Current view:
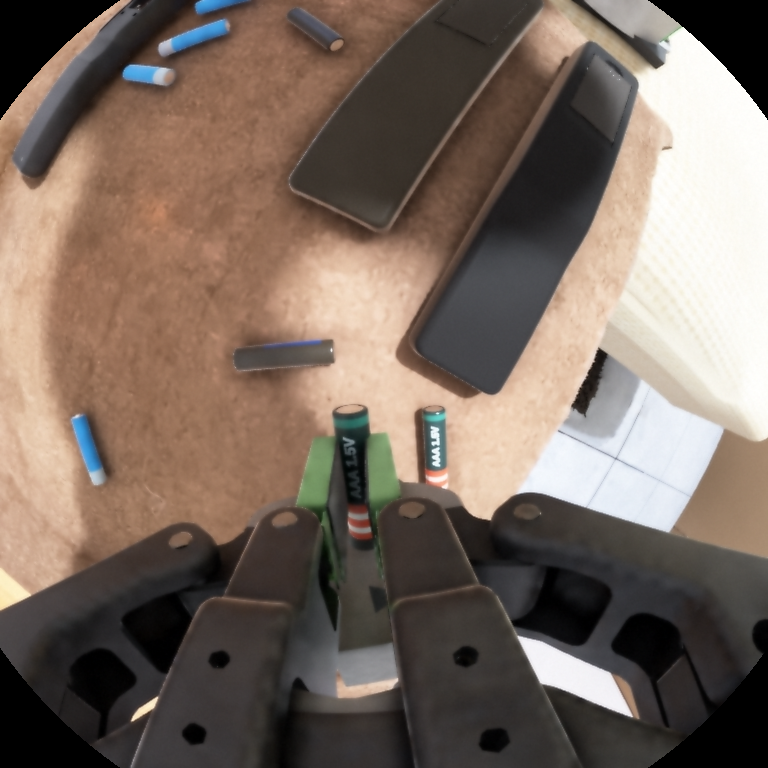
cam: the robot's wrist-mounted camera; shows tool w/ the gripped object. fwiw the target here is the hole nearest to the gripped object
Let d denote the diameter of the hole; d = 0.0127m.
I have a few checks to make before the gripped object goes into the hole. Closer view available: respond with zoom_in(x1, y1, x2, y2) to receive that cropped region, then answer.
zoom_in(290, 440, 450, 600)
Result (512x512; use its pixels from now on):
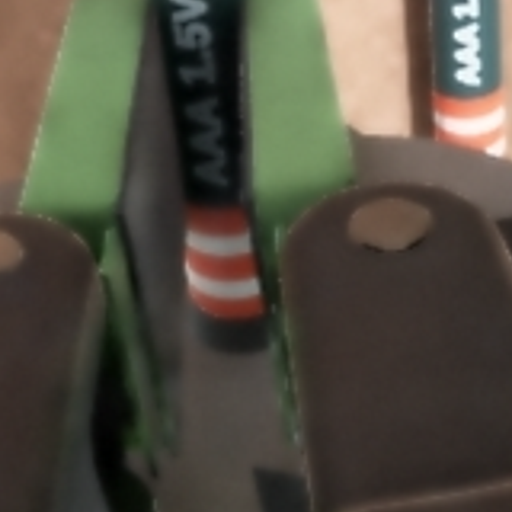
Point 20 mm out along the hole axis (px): [224, 166]
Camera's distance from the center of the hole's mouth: 11.6 cm
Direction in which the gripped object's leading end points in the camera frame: [0.08, 0.97, 0.23]
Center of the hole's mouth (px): [245, 315]
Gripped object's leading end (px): [241, 296]

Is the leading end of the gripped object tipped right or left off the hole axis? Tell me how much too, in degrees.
0 degrees

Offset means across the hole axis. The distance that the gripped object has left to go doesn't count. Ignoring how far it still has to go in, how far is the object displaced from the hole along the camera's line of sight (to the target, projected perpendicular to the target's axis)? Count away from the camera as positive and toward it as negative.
-2 mm
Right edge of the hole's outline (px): [303, 307]
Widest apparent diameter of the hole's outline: 116 px
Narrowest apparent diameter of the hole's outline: 74 px
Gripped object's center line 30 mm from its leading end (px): [208, 46]
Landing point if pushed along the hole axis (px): [246, 327]
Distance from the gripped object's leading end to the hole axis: 2 mm
